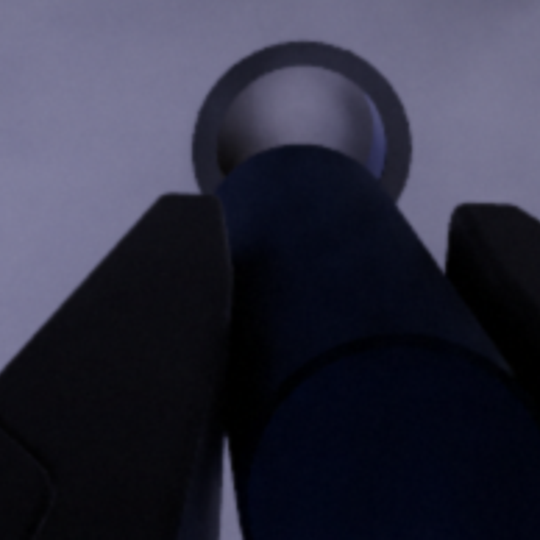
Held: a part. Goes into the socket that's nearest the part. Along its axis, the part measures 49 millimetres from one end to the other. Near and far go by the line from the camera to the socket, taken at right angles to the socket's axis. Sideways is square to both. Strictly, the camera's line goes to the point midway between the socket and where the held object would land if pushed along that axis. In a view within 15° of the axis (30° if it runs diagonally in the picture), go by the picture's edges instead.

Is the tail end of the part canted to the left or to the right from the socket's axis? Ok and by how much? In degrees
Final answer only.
0°

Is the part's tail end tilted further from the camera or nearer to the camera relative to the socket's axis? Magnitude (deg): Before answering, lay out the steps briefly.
Leading end at (299, 242)
30 mm back along its center line: (349, 368)
If it were straight, that would be at (362, 393)
The difference has a component of 27.5 px nearer to the camera
At about 15.89 px/mm, that's 27.5 / 15.89 = 1.7 mm
Its tail end leans asin(1.7 / 30) = 3° that way, so its leading end points further from the camera
=> Nearer, 3°

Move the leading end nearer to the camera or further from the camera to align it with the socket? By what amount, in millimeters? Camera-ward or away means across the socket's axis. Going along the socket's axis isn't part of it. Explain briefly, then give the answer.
Leading end at (299, 242), socket at (301, 150)
Gap along the axis ≈ 32.4 mm
Pushed straight in, it lands at (258, 143)
Its miss has a component of 24.0 px nearer to the camera
Scale that way ≈ 9.78 px/mm
Offset = 24.0 / 9.78 = 2.5 mm
=> Further, 2.5 mm

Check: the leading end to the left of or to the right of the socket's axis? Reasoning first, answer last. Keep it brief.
Leading end at (299, 242), socket at (301, 150)
Gap along the axis ≈ 32.4 mm
Pushed straight in, it lands at (258, 143)
Its miss has a component of 36.5 px to the left
Scale that way ≈ 9.95 px/mm
Offset = 36.5 / 9.95 = 3.7 mm
=> Left
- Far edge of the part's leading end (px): (342, 333)
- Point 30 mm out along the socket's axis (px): (349, 241)
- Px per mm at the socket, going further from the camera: 9.8
